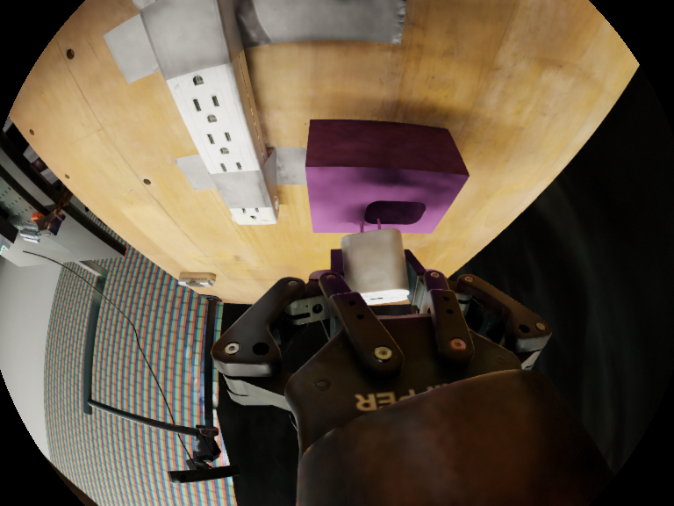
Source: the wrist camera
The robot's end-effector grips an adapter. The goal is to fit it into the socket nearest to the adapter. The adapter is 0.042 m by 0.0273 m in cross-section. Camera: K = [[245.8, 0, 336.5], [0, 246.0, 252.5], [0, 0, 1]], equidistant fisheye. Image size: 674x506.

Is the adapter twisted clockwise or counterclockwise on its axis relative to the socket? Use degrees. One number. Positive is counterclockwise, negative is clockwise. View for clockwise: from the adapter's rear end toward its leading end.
19
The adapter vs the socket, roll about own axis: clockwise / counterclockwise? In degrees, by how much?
counterclockwise, 19°
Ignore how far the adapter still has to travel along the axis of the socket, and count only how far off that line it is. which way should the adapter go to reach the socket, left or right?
right
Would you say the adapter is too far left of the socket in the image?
Yes
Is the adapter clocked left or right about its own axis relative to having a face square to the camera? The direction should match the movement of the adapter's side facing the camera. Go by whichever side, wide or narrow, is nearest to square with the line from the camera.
left
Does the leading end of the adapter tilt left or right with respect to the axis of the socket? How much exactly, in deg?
0°
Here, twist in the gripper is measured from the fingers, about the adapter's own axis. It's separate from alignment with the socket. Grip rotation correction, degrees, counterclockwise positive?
-20°
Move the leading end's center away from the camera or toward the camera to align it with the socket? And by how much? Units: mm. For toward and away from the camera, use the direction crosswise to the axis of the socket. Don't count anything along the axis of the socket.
away, 6 mm
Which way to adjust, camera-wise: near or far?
Far.
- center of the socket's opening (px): [395, 213]
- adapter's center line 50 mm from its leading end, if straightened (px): [375, 287]
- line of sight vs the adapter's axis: 56°
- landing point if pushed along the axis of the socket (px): [369, 211]
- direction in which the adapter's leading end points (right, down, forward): [-0.01, -0.89, 0.45]
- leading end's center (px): [370, 221]
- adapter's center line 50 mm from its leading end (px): [375, 287]
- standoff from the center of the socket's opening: 8 mm
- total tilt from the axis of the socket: 1°
